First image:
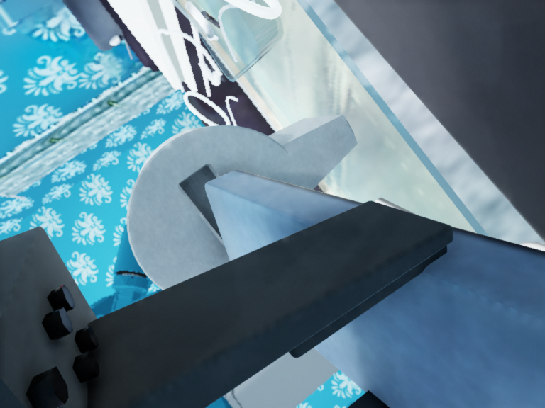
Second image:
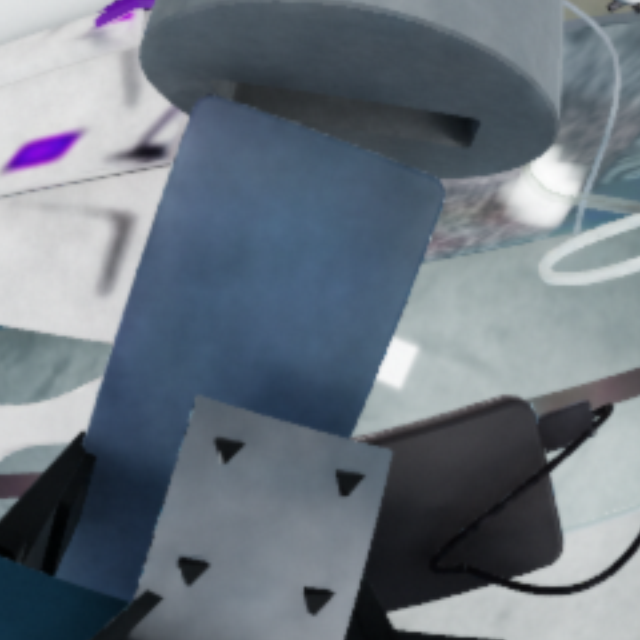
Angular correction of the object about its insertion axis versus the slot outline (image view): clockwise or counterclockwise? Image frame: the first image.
counterclockwise
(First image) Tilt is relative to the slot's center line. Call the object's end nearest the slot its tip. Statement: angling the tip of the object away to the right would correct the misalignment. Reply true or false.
true
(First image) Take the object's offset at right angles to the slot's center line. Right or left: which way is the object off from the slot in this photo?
It's off to the right.
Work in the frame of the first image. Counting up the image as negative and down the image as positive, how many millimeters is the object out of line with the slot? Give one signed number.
+2.9 mm
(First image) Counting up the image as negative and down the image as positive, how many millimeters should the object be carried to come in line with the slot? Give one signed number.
-2.9 mm
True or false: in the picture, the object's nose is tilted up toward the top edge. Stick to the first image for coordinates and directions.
True
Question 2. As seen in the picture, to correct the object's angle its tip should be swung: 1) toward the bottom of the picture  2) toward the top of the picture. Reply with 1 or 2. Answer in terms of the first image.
1
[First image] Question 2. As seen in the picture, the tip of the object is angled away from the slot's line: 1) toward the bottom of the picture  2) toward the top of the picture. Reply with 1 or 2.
2
